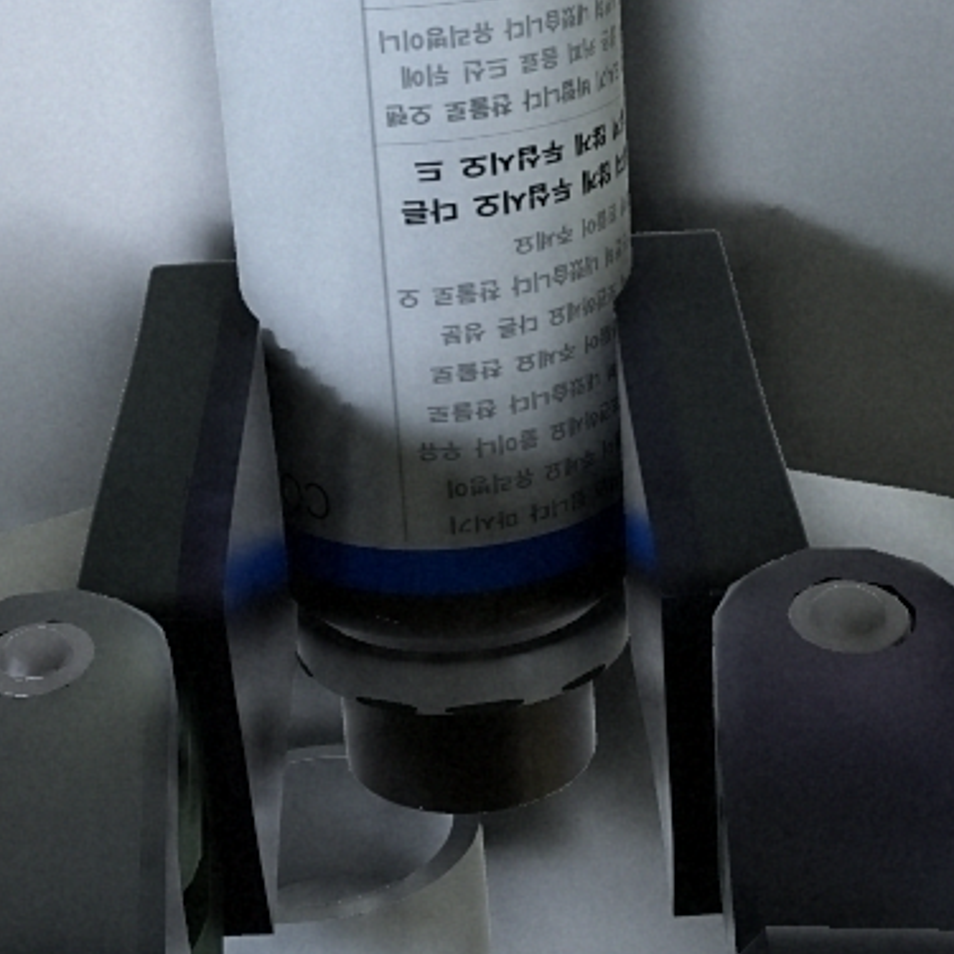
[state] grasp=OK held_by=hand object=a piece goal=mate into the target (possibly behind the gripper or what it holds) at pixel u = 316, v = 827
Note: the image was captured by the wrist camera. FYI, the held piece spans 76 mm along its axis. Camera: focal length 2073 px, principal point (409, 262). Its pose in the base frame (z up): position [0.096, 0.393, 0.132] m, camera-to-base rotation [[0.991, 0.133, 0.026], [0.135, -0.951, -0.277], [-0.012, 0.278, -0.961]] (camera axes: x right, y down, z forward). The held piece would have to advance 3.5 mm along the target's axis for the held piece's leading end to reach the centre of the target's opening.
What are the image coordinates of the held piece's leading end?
(471, 750)

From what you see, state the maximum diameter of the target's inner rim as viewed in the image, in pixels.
274

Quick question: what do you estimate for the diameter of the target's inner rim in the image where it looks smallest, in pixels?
145

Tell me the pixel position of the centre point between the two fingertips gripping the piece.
(447, 385)

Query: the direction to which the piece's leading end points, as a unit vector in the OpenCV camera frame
[0.08, 0.96, 0.28]

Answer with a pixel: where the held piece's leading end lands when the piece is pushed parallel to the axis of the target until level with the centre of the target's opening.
(476, 797)

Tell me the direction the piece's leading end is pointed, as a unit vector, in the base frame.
[0.21, -0.98, 0.00]

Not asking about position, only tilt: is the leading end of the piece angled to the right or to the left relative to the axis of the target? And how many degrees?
1.5 degrees left

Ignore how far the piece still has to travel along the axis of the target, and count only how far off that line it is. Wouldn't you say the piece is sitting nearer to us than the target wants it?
No

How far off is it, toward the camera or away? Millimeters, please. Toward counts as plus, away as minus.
-1.2 mm

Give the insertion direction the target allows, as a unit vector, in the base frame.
[0.24, -0.97, 0.00]

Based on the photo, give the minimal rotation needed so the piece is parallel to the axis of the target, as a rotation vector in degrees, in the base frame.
[0, 0, 1]

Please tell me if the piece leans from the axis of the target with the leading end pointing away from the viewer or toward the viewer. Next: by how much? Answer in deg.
0.3 degrees away
